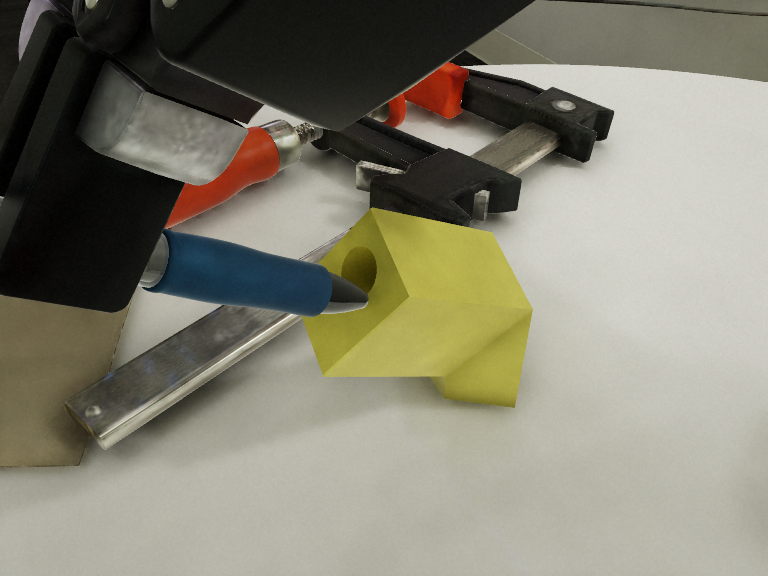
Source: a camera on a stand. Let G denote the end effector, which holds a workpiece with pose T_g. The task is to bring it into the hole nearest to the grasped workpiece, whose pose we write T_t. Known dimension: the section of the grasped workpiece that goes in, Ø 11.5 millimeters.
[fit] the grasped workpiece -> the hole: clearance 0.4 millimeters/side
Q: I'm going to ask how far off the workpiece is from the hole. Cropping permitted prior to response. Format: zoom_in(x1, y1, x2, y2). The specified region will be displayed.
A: zoom_in(200, 160, 440, 400)
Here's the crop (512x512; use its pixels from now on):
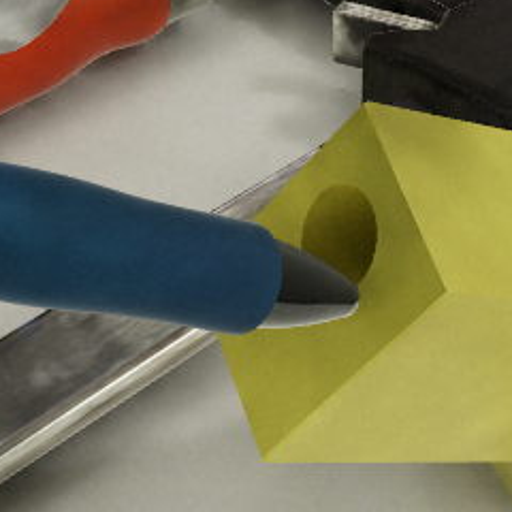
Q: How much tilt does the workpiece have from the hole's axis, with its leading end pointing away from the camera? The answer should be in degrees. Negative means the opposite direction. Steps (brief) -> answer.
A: If it were straight, the workpiece would be seen about 48° from end-on
It's seen about 43° from end-on
Its back end leans 48 - 43 = 5° toward the camera, so its leading end points away from the camera
Final answer: 5
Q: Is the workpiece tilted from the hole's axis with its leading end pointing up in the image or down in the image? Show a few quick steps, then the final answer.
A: Leading end at (347, 298)
30 mm back along its center line: (129, 255)
If it were straight, that would be at (111, 277)
The difference has a component of 23.7 px up in the image
At about 10.71 px/mm, that's 23.7 / 10.71 = 2.2 mm
Its back end leans asin(2.2 / 30) = 4° that way, so its leading end points down in the image
Final answer: Down
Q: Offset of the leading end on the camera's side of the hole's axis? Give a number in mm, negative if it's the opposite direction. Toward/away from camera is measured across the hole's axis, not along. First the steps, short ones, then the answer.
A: Leading end at (347, 298), hole at (338, 239)
Gap along the axis ≈ 0.9 mm
Pushed straight in, it lands at (353, 299)
Its miss has a component of 21.3 px toward the camera
Scale that way ≈ 6.25 px/mm
Offset = 21.3 / 6.25 = 3.4 mm
Final answer: 3.4
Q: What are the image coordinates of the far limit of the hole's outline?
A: (301, 235)
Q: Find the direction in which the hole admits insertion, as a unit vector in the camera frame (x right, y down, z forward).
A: [0.72, 0.08, 0.69]
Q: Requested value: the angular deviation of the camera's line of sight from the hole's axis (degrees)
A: 48
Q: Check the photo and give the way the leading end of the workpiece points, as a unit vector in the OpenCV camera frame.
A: [0.65, 0.15, 0.74]
